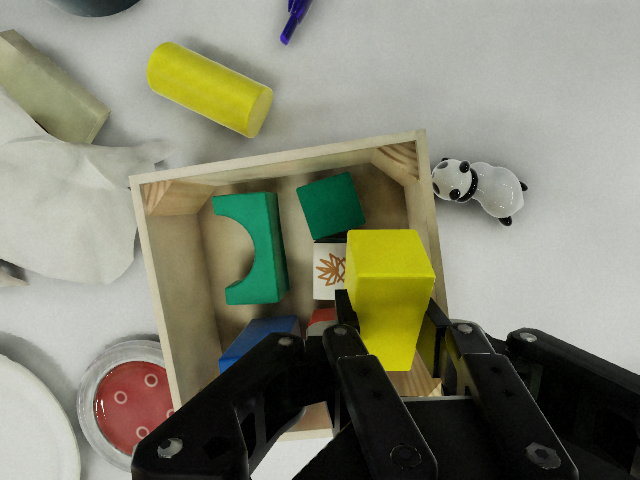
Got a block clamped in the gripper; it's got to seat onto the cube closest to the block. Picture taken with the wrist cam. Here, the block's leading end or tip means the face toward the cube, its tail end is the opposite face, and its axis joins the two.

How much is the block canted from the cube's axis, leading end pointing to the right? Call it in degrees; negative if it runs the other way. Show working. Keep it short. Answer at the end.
Leading end at (375, 280)
20 mm back along its center line: (381, 313)
If it were straight, that would be at (378, 290)
The difference has a component of 4.2 px to the right
At about 2.42 px/mm, that's 4.2 / 2.42 = 1.7 mm
Its tail end leans asin(1.7 / 20) = 5° that way, so its leading end points to the left
Answer: -5
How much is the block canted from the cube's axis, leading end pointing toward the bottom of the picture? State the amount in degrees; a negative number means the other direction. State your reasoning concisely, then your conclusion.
Leading end at (375, 280)
20 mm back along its center line: (381, 313)
If it were straight, that would be at (378, 290)
The difference has a component of 25.1 px toward the bottom of the picture
At about 2.34 px/mm, that's 25.1 / 2.34 = 10.7 mm
Its tail end leans asin(10.7 / 20) = 32° that way, so its leading end points toward the top of the picture
Answer: -32
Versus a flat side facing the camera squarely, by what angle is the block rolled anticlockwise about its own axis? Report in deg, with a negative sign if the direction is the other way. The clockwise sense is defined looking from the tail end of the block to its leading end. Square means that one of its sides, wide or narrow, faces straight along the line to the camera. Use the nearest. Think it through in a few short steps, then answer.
Across its leading end, its midline runs from (344, 280) to (406, 279)
Square to the camera, that would run from (344, 285) to (406, 274)
So it's rolled about 13° clockwise
Answer: -13
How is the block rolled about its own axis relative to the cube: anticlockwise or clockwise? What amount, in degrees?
Clockwise, 1 degree
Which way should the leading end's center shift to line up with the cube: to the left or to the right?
Left
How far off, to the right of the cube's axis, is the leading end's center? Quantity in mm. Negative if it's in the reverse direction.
16.1
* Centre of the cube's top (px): (341, 272)
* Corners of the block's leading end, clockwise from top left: (347, 229), (417, 228), (397, 321), (341, 321)
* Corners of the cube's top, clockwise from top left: (312, 241), (372, 243), (371, 302), (312, 300)
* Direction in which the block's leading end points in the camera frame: [-0.02, -0.62, 0.78]
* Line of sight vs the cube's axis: 11 degrees
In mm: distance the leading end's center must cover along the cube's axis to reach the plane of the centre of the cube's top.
Can't tell exactly when looking along the axis: about 0 to 21 mm. A look from the side would settle it.
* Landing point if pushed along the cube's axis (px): (373, 272)
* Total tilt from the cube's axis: 33 degrees
